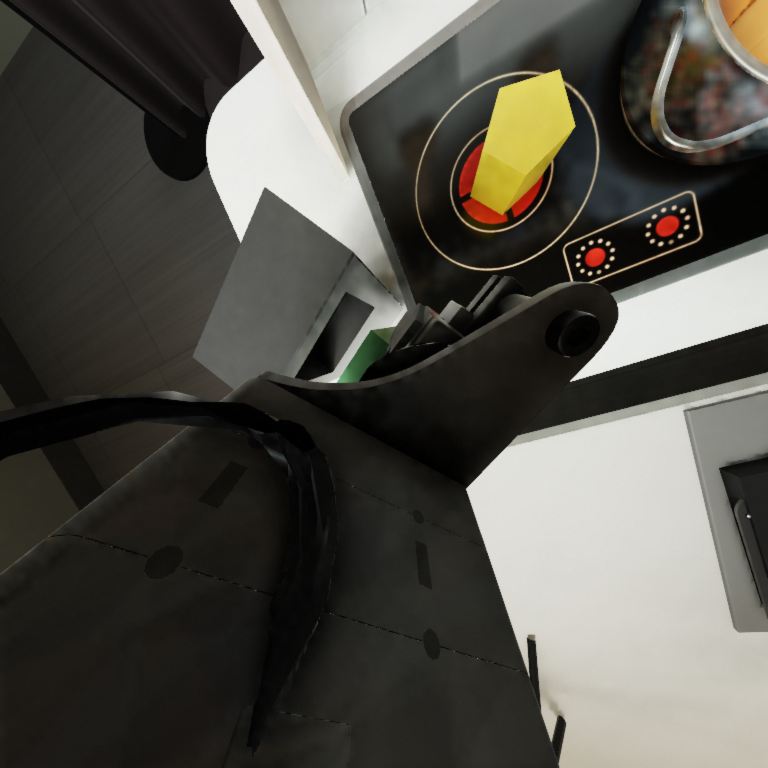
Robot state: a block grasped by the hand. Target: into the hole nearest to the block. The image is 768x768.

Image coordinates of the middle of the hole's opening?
[337, 341]

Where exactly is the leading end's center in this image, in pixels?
[362, 362]

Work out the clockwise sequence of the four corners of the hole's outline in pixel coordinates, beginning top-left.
[345, 291], [374, 307], [333, 372], [288, 387]

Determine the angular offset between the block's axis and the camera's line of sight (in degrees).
79

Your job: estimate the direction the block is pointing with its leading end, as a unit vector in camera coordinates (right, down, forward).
[-0.78, -0.63, 0.06]

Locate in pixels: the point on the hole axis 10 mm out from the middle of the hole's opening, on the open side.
[356, 355]

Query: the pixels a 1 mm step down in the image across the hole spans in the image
2.3

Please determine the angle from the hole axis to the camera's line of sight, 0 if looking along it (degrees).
72

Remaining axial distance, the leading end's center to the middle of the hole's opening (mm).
13 mm

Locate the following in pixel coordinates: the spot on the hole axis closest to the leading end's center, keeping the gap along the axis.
[361, 360]

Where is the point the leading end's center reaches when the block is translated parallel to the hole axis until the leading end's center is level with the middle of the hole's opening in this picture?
[339, 344]

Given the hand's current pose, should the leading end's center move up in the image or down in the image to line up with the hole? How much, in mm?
0 mm

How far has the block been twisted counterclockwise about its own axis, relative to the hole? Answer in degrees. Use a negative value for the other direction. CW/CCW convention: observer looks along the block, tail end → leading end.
7

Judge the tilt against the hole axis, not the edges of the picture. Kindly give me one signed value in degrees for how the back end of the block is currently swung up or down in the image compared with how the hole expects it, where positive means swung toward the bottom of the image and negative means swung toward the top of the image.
+2°
